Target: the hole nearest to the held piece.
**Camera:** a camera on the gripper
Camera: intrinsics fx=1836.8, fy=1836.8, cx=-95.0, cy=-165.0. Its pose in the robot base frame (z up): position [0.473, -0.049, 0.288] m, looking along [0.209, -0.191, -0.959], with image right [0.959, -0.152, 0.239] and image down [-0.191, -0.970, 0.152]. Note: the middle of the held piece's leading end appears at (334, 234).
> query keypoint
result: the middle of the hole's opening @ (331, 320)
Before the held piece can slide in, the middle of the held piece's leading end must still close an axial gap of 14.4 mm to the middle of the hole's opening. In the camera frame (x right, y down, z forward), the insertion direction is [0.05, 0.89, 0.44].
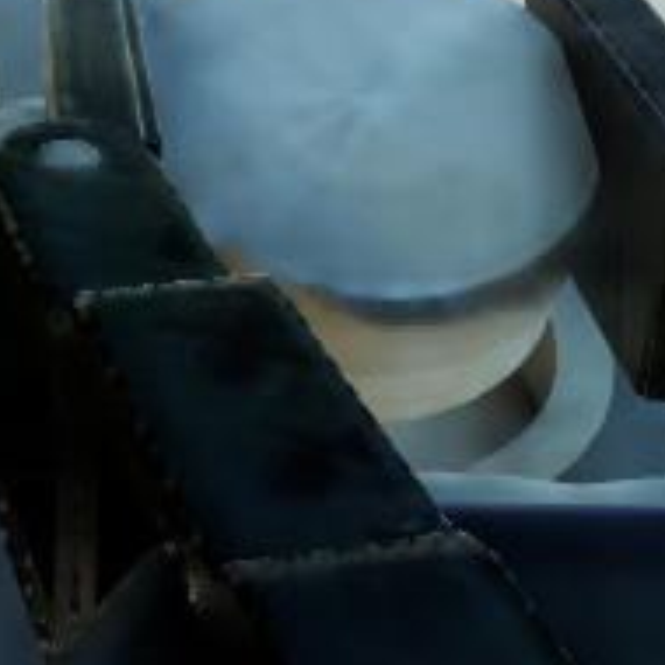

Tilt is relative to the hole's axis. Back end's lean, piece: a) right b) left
a

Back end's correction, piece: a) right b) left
b

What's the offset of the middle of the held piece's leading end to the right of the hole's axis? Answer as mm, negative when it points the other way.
-0.2

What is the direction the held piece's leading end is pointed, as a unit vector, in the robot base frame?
[0.04, -0.87, -0.49]

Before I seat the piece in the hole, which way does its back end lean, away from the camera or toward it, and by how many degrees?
Toward the camera, by 13 degrees.

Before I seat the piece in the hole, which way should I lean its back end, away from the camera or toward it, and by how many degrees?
Away from the camera, by 13 degrees.

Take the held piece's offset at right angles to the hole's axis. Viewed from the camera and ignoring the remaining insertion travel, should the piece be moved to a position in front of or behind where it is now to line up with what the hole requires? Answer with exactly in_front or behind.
behind

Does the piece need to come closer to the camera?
No.

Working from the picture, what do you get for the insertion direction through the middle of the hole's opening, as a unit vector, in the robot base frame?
[-0.03, -0.96, -0.28]

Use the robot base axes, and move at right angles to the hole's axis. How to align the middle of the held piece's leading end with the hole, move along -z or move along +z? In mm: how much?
4.4 mm -z
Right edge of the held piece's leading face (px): (556, 267)
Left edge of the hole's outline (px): (117, 293)
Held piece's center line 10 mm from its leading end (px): (346, 161)
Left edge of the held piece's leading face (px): (123, 202)
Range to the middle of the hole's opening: 18.5 cm
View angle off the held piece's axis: 39°
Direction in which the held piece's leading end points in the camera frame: [0.05, 0.77, 0.64]
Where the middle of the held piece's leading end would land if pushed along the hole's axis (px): (326, 358)
